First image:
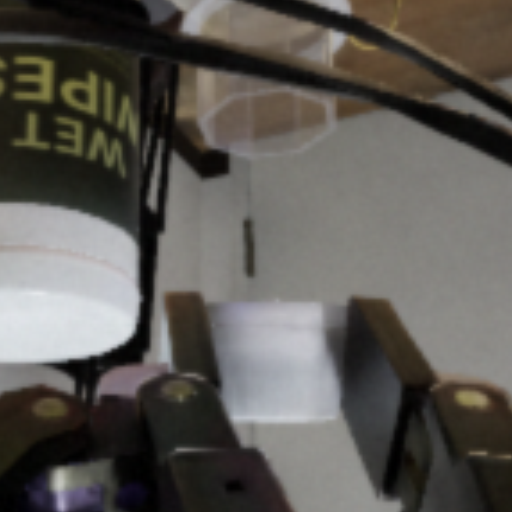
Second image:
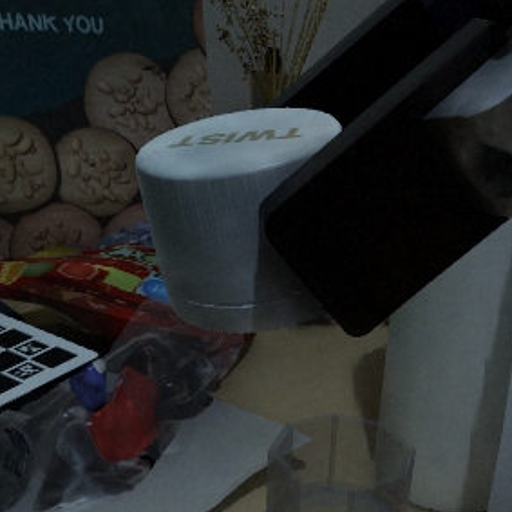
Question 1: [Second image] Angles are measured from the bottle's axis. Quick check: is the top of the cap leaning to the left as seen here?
Yes.

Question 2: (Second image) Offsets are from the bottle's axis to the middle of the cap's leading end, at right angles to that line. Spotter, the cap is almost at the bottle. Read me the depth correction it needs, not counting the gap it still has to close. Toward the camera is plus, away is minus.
-3.4 mm

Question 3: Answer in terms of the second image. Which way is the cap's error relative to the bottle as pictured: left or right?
Left

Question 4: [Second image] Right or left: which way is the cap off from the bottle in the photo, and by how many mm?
Left, 13.0 mm

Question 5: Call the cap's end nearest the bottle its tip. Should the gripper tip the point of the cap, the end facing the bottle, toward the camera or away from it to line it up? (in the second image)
Toward the camera

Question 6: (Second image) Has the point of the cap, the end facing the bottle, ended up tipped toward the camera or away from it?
Away from it

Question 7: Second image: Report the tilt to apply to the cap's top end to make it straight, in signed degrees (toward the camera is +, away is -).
-3°
